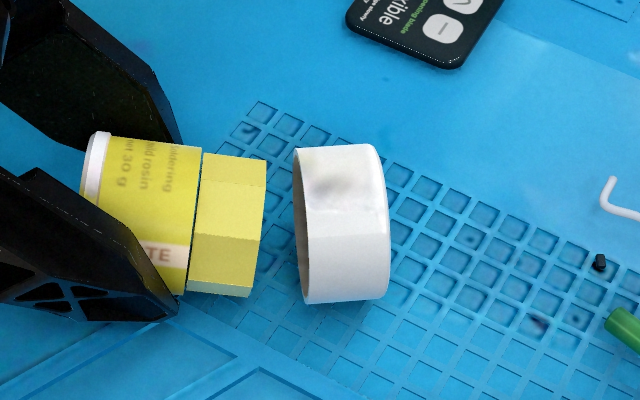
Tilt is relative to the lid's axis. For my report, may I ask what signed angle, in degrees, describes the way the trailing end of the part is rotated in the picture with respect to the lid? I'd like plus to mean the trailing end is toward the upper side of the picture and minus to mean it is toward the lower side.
+11°
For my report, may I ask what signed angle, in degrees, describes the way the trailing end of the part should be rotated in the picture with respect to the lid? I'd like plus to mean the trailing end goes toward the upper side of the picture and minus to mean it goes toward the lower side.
-11°
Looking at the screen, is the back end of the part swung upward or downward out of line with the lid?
upward
